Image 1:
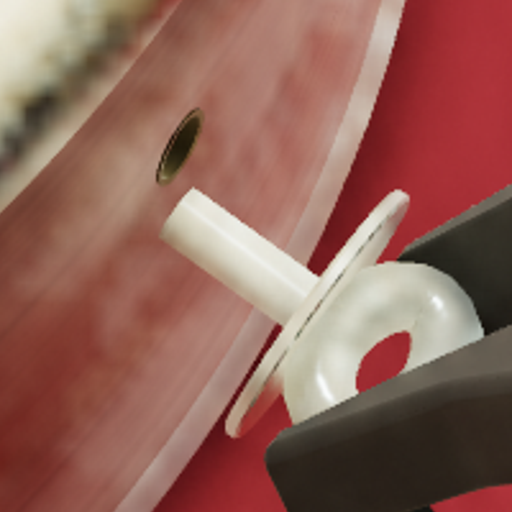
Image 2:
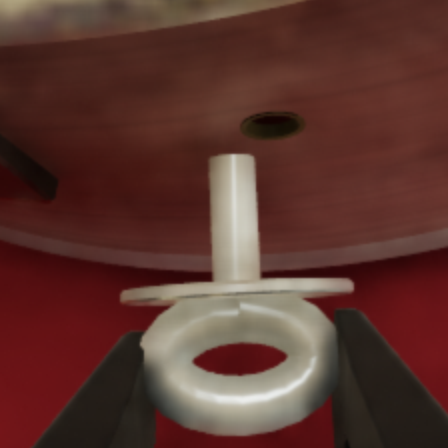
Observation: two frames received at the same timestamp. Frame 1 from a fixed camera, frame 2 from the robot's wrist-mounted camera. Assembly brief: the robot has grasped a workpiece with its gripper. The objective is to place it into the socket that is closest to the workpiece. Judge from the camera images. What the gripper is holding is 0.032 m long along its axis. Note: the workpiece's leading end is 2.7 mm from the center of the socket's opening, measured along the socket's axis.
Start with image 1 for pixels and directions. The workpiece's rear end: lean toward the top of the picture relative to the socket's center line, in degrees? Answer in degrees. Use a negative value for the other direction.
-8
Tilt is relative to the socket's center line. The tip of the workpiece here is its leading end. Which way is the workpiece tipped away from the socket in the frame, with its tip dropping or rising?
rising
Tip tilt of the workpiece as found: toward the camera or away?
As found, the tip is tilted 9° toward the camera.
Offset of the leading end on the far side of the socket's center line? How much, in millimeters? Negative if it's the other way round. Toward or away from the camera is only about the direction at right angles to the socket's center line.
-1.6
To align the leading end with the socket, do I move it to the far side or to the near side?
Far side
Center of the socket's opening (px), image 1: [182, 148]
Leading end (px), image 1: [176, 212]
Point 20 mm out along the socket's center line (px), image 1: [370, 247]
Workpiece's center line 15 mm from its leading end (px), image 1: [309, 308]
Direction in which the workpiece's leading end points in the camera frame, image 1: [-0.81, -0.58, 0.09]
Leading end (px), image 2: [231, 158]
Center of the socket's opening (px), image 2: [272, 127]
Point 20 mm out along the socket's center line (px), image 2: [285, 292]
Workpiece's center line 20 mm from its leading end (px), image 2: [238, 328]
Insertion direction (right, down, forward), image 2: [-0.06, -0.88, 0.46]
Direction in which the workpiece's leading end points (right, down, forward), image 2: [-0.05, -0.96, 0.27]
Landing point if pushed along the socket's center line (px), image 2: [230, 137]
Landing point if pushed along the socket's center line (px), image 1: [150, 198]
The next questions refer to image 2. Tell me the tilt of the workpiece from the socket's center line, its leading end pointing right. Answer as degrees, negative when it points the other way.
1
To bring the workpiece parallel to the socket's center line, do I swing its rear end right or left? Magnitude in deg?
Right, 1 degree
